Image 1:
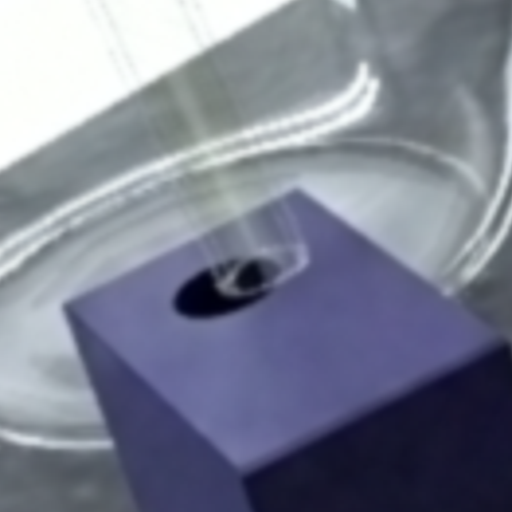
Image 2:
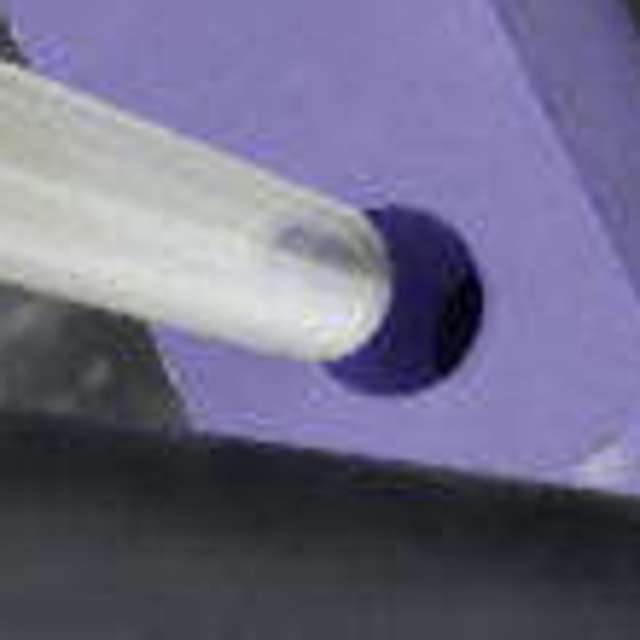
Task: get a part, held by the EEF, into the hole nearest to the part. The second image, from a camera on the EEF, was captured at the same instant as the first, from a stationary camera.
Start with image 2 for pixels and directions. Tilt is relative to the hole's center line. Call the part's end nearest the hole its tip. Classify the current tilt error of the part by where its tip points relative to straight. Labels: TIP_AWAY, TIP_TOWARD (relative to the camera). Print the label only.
TIP_AWAY
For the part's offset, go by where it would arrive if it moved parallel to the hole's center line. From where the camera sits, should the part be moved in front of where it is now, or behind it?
in front
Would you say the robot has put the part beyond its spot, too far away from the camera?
Yes
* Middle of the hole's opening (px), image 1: [227, 287]
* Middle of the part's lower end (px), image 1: [264, 271]
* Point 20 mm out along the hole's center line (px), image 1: [170, 123]
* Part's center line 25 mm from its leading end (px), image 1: [171, 66]
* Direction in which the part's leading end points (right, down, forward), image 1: [0.44, 0.80, 0.41]
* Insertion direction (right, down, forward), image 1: [0.35, 0.81, 0.48]
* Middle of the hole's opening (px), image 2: [391, 301]
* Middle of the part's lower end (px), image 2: [314, 280]
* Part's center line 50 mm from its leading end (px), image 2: [83, 201]
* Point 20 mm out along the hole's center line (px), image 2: [281, 263]
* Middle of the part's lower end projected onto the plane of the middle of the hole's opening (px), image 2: [321, 282]
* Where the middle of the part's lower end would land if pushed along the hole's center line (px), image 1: [268, 282]
